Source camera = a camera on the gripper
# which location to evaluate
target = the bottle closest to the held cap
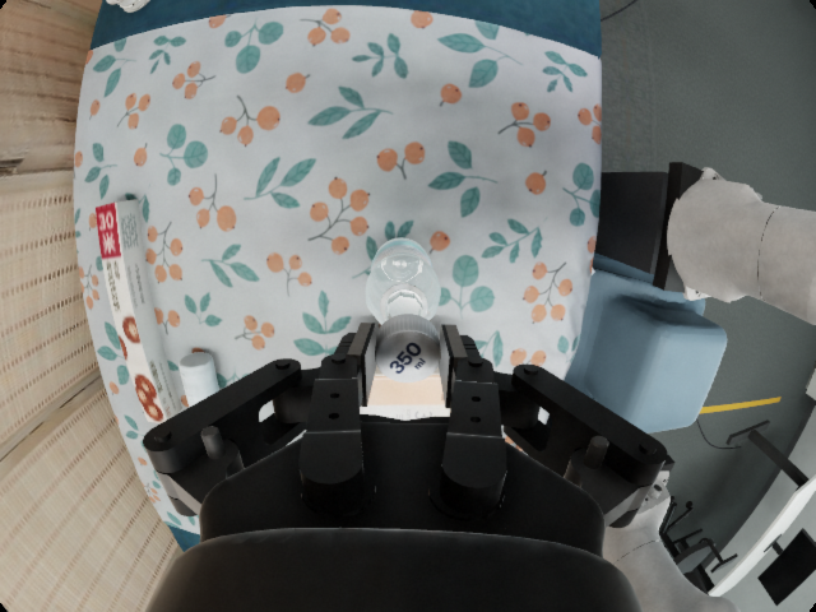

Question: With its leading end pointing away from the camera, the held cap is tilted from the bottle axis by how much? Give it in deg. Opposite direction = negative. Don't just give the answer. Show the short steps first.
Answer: Leading end at (407, 340)
10 mm back along its center line: (407, 353)
If it were straight, that would be at (407, 349)
The difference has a component of 3.6 px further from the camera
At about 2.0 px/mm, that's 3.6 / 2.0 = 1.8 mm
Its rear end leans asin(1.8 / 10) = 10° that way, so its leading end points nearer to the camera
So: -10
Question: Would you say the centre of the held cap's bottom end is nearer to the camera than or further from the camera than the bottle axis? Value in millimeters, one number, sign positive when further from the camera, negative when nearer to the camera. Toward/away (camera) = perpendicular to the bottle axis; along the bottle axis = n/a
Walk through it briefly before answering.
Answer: Leading end at (407, 340), bottle at (404, 314)
Gap along the axis ≈ 56.8 mm
Pushed straight on, it lands at (404, 303)
Its miss has a component of 10.8 px nearer to the camera
Scale that way ≈ 1.5 px/mm
Offset = 10.8 / 1.5 = 7.2 mm
So: -7.2
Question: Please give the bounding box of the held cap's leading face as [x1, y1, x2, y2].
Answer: [375, 313, 438, 364]
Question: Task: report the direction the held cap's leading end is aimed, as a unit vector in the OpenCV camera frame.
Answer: [-0.04, -0.48, 0.88]
